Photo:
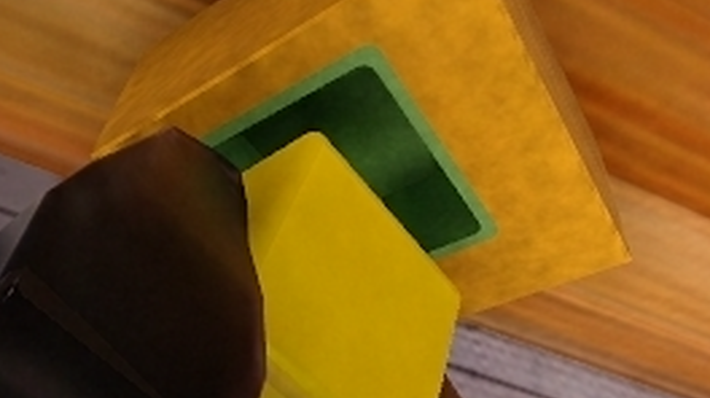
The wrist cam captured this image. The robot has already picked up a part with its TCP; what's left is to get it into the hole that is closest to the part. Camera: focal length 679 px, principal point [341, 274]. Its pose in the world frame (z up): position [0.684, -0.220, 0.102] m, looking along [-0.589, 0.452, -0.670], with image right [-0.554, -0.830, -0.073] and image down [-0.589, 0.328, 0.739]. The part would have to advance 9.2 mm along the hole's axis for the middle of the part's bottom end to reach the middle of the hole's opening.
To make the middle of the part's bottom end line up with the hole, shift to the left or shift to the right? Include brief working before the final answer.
Leading end at [316, 250], hole at [335, 199]
Gap along the axis ≈ 9.2 mm
Pushed straight in, it lands at [322, 204]
Its miss has a component of 12.3 px to the left
Scale that way ≈ 6.95 px/mm
Offset = 12.3 / 6.95 = 1.8 mm
Final answer: right
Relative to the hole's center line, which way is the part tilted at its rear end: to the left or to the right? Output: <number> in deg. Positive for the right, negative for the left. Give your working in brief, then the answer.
Leading end at [316, 250]
10 mm back along its center line: [292, 303]
If it were straight, that would be at [308, 306]
The difference has a component of 16.4 px to the left
At about 7.96 px/mm, that's 16.4 / 7.96 = 2.1 mm
Its rear end leans asin(2.1 / 10) = 12° that way, so its leading end points to the right
Final answer: -12
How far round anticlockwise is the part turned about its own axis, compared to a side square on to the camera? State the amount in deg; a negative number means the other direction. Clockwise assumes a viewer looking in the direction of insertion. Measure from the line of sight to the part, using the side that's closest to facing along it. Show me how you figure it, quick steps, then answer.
Across its leading end, its midline runs from [239, 170] to [383, 319]
Square to the camera, that would run from [214, 204] to [416, 295]
So it's rolled about 31° clockwise
Final answer: -31
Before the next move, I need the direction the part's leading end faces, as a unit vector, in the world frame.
[-0.13, -0.16, -0.98]
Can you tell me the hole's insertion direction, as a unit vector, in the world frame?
[0.00, 0.00, -1.00]
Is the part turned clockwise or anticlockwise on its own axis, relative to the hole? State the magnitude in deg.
7° anticlockwise
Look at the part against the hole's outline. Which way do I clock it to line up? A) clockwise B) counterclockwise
A
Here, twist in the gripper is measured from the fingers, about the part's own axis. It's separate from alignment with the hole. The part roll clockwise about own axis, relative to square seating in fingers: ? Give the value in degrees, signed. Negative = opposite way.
-1
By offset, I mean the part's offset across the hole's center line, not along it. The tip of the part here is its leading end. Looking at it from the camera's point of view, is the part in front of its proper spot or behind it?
behind
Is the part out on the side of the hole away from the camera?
Yes
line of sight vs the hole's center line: 42°
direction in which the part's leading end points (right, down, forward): [0.28, -0.70, 0.66]
